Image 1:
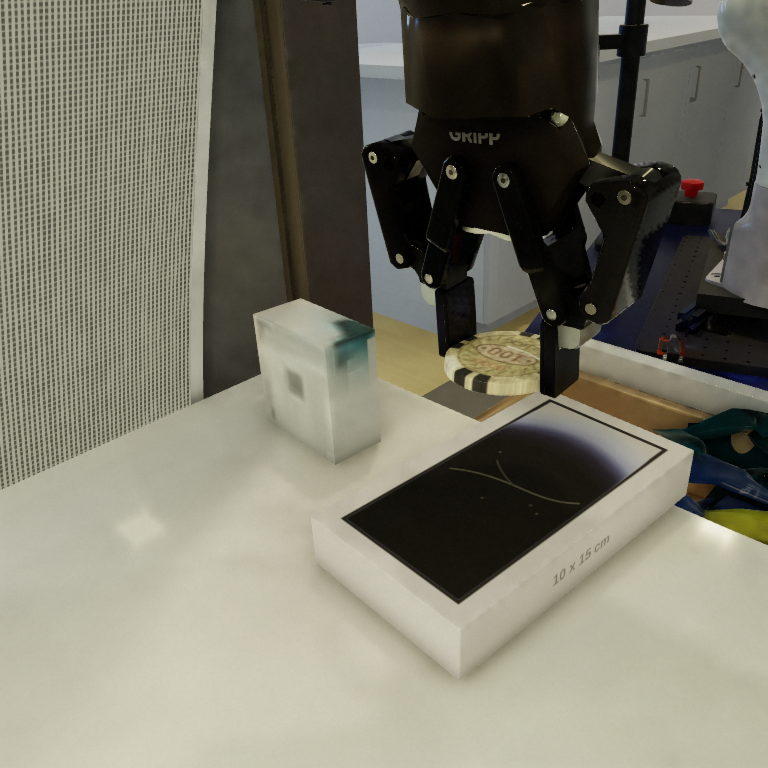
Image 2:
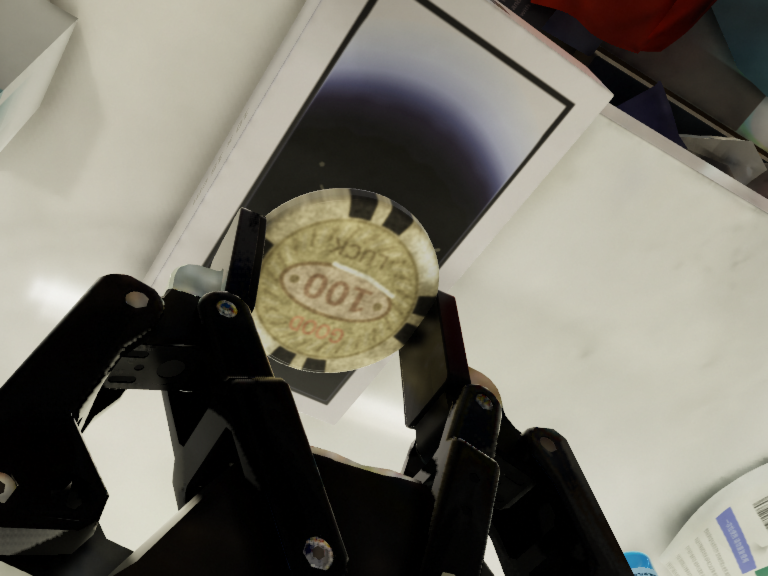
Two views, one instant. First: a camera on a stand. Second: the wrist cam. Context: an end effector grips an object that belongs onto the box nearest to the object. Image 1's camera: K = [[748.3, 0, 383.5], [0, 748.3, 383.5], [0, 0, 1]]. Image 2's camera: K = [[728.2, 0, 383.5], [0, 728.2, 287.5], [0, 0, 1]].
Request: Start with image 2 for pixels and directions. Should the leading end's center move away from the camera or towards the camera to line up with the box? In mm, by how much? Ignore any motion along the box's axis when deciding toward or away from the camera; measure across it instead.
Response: 15.4 mm away

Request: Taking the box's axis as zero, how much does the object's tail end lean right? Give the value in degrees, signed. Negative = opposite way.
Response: 0

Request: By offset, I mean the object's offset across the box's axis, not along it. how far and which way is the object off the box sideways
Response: 5.9 mm left

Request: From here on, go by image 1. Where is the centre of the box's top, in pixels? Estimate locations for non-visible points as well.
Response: (511, 481)

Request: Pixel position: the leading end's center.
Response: (504, 367)

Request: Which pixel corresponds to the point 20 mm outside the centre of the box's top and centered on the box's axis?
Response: (512, 447)

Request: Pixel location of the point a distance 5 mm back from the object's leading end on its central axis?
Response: (505, 358)

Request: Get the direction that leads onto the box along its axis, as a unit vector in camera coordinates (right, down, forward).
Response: [0.05, 0.88, 0.48]

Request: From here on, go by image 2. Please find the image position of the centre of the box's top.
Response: (349, 227)

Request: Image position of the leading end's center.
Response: (334, 280)

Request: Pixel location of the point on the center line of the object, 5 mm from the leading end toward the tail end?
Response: (335, 290)

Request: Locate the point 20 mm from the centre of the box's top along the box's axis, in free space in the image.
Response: (352, 257)

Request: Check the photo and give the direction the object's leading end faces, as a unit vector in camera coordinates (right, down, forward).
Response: [-0.10, -0.56, 0.82]

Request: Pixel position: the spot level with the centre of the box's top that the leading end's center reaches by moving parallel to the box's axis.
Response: (328, 189)

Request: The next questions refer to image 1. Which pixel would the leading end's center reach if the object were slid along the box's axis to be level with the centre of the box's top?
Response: (501, 462)

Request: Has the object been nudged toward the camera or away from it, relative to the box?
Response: Away from it

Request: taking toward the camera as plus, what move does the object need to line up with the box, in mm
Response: +15.7 mm
